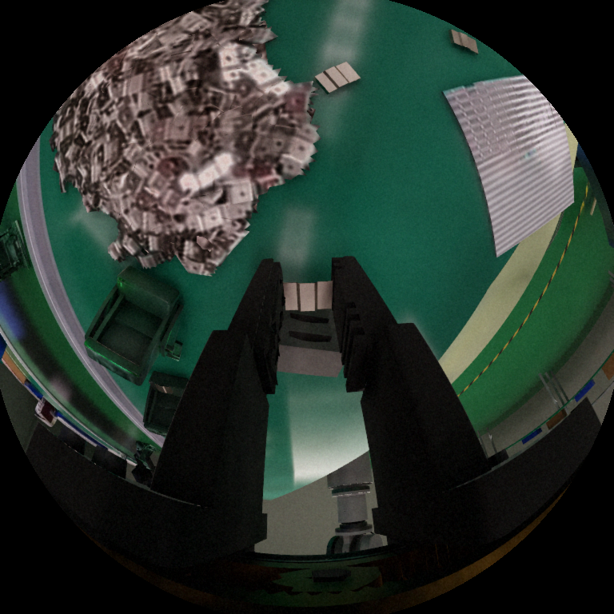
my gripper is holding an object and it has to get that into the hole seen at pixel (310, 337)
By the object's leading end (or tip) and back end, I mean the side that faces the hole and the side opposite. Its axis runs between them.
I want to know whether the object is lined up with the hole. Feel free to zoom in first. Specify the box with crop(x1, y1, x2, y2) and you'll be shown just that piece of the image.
crop(200, 250, 350, 400)
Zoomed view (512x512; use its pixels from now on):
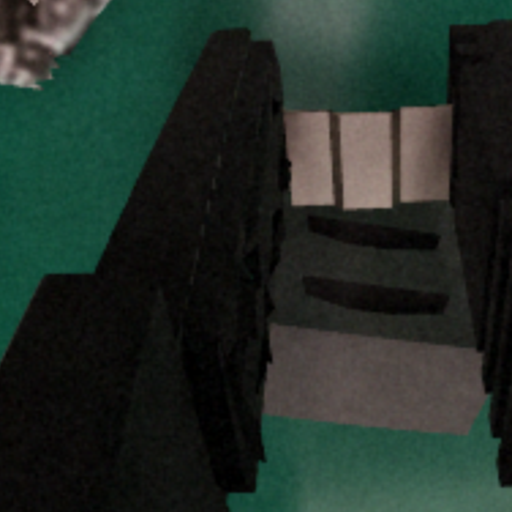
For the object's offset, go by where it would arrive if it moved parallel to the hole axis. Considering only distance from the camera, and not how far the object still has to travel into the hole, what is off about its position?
It is too close to the camera
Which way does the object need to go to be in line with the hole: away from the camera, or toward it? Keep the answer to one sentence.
It needs to go away from the camera.
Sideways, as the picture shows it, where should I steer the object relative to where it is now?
Further right
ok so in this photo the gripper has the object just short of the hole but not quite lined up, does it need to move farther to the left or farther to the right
farther to the right
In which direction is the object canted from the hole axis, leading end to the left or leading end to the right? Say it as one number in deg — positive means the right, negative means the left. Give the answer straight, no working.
14
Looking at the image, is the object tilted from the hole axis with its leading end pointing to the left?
No
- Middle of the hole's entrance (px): x=377, y=298
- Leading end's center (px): x=375, y=199
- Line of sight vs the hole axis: 46°
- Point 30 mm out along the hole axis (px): x=442, y=84
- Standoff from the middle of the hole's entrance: 19 mm
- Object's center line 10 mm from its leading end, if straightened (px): x=398, y=113
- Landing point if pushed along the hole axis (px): x=339, y=331
